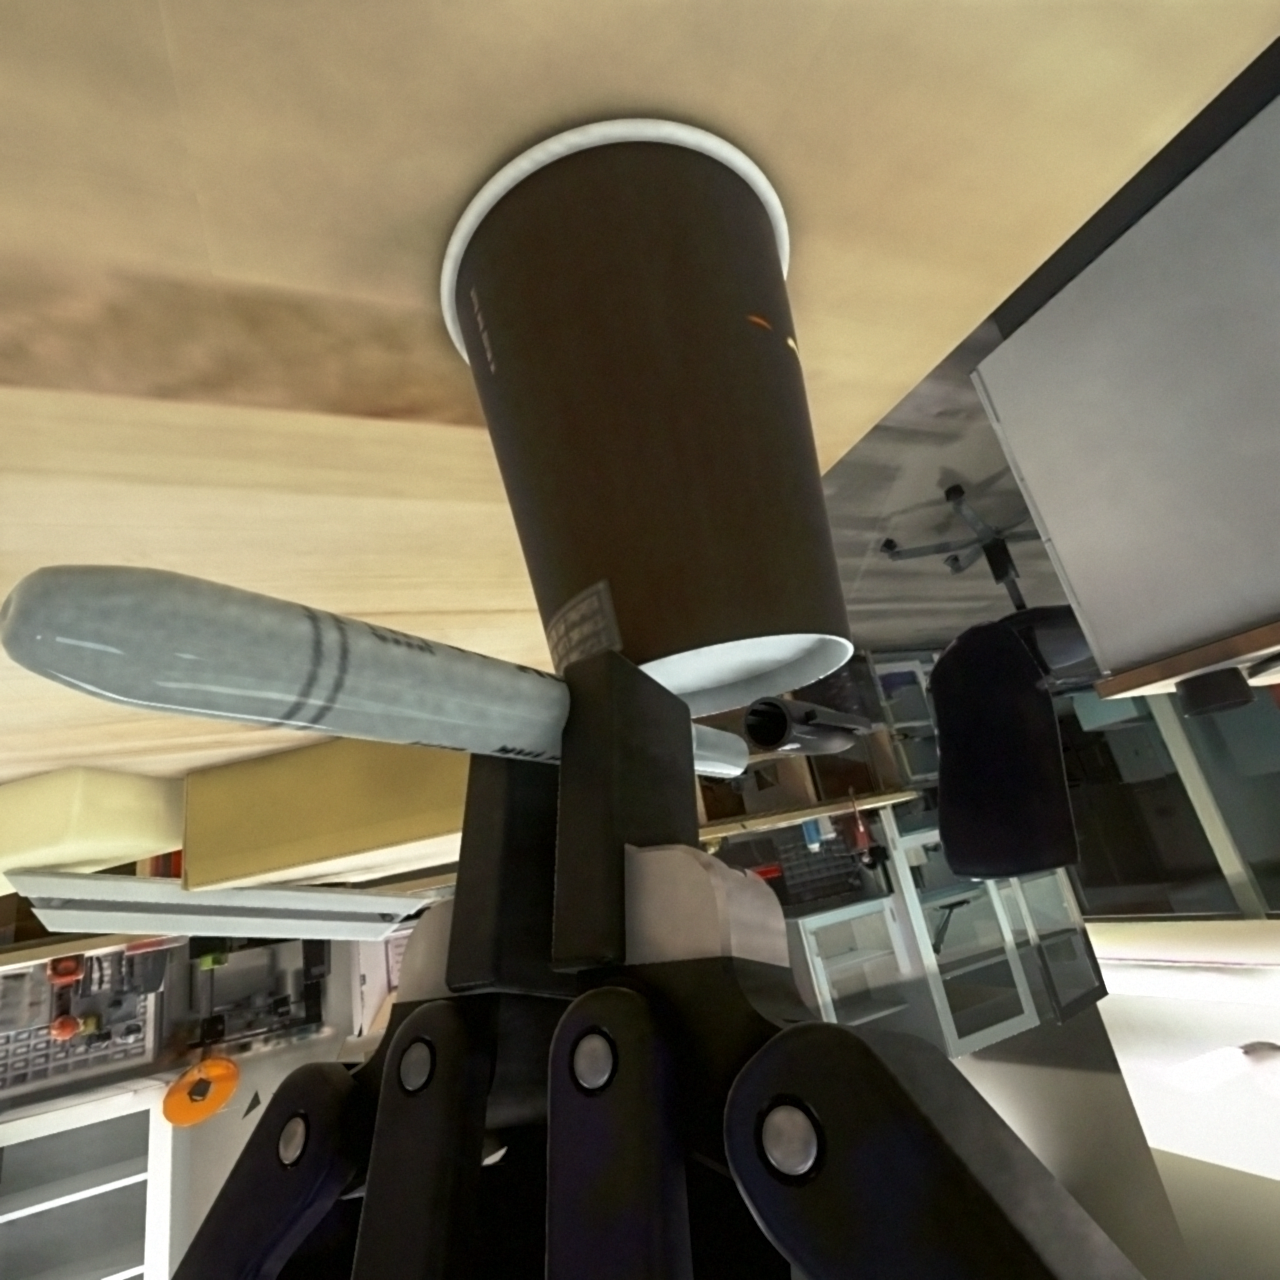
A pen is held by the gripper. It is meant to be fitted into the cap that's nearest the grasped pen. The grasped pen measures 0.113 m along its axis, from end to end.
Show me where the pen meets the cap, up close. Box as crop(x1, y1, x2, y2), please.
crop(650, 640, 860, 850)
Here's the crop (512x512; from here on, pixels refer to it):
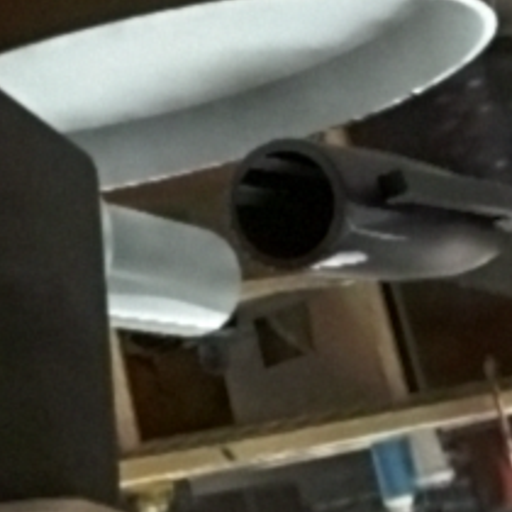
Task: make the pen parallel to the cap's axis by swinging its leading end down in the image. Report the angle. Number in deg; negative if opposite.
-4
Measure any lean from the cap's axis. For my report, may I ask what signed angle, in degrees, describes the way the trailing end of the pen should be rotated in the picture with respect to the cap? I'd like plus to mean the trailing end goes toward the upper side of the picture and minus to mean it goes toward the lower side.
-4°
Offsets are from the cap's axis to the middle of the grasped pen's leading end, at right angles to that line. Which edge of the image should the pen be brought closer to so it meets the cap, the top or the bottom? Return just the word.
top
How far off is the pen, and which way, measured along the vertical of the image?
7.4 mm toward the bottom
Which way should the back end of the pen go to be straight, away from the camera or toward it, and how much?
Away from the camera, 6 degrees.
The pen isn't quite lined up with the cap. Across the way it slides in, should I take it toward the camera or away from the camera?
away
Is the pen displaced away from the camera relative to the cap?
No
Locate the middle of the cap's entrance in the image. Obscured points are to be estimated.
[284, 204]
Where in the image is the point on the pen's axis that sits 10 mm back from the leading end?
[138, 270]
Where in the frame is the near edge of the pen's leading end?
[241, 286]
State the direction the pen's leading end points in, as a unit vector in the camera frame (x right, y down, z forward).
[0.52, 0.22, 0.82]
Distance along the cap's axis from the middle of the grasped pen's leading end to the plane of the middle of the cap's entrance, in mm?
20.7 mm
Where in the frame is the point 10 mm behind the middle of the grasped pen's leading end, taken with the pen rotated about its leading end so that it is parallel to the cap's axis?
[126, 277]
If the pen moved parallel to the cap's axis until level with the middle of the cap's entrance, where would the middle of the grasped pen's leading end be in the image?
[305, 286]
